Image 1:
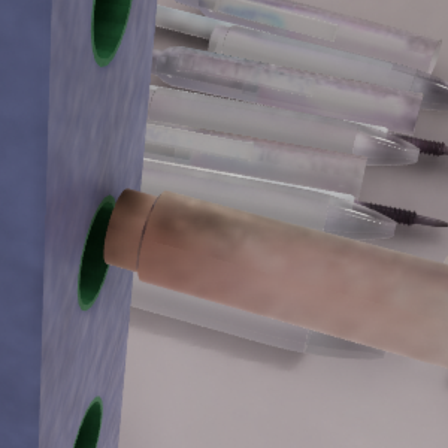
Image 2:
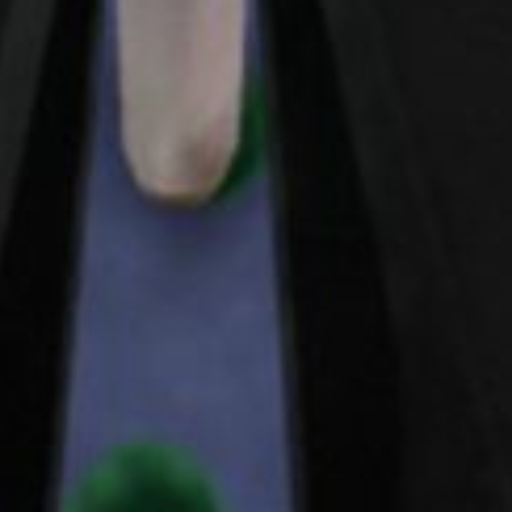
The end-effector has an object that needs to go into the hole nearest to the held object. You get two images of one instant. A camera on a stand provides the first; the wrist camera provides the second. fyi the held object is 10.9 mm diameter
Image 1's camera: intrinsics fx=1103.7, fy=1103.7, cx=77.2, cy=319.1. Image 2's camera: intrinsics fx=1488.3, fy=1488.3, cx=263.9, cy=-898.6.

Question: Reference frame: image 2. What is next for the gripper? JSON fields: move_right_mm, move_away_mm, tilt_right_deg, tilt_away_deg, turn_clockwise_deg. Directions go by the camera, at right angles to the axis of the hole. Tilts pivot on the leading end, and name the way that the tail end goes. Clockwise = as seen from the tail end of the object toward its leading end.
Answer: {"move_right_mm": 2.0, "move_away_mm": 3.0, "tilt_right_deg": -2, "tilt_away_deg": -2, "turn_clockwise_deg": 0}
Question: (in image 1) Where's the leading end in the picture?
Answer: (117, 226)
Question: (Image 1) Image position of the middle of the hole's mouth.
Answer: (97, 253)
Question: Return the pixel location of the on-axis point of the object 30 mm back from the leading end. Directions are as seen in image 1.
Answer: (372, 295)
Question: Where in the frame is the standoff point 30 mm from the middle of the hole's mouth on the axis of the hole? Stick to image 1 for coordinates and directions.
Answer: (351, 312)
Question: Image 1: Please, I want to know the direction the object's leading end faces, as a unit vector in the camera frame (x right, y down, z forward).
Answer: [-0.93, -0.28, 0.25]
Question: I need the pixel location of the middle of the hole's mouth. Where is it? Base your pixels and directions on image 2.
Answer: (200, 126)
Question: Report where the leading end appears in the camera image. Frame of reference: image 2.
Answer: (180, 154)
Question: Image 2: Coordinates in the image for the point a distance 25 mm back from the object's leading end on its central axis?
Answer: (181, 2)
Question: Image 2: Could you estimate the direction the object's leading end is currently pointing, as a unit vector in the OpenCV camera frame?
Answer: [-0.03, 0.87, 0.49]
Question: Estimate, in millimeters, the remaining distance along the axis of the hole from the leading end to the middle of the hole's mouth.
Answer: 2 mm
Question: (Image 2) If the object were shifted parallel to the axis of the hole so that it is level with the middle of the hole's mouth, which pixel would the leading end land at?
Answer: (180, 163)
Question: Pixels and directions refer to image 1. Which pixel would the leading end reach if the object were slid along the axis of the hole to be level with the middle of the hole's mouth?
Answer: (103, 223)
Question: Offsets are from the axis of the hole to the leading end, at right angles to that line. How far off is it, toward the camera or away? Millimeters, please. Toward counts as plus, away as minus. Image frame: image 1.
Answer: +1 mm
